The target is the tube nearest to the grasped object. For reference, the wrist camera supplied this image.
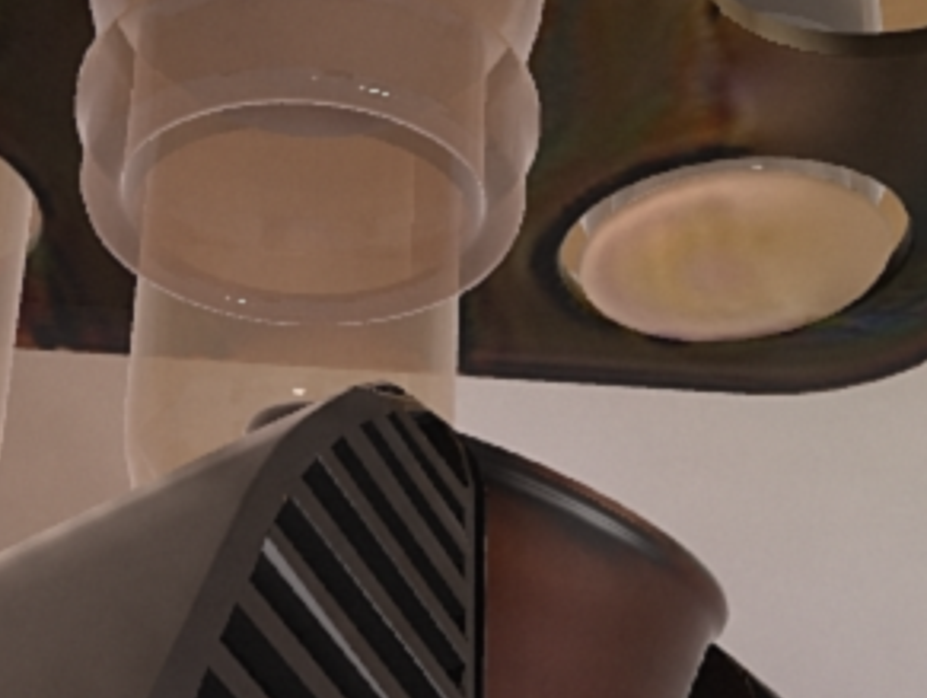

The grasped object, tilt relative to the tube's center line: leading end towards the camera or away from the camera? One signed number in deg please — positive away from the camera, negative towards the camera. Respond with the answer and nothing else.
-7
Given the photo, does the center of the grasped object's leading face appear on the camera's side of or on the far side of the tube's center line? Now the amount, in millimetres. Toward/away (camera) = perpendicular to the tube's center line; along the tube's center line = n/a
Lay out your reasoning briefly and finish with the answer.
Leading end at x=482, y=523, tube at x=301, y=224
Gap along the axis ≈ 15.1 mm
Pushed straight on, it lands at x=486, y=302
Its miss has a component of 72.8 px away from the camera
Scale that way ≈ 8.65 px/mm
Offset = 72.8 / 8.65 = 8.4 mm
Final answer: 8.4 mm to the far side
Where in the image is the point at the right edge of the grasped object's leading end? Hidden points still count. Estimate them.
x=725, y=620
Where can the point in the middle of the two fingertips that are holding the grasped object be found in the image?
x=434, y=563
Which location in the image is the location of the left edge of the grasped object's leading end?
x=249, y=429
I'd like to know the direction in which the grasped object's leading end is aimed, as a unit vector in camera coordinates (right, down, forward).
[0.40, -0.90, 0.17]
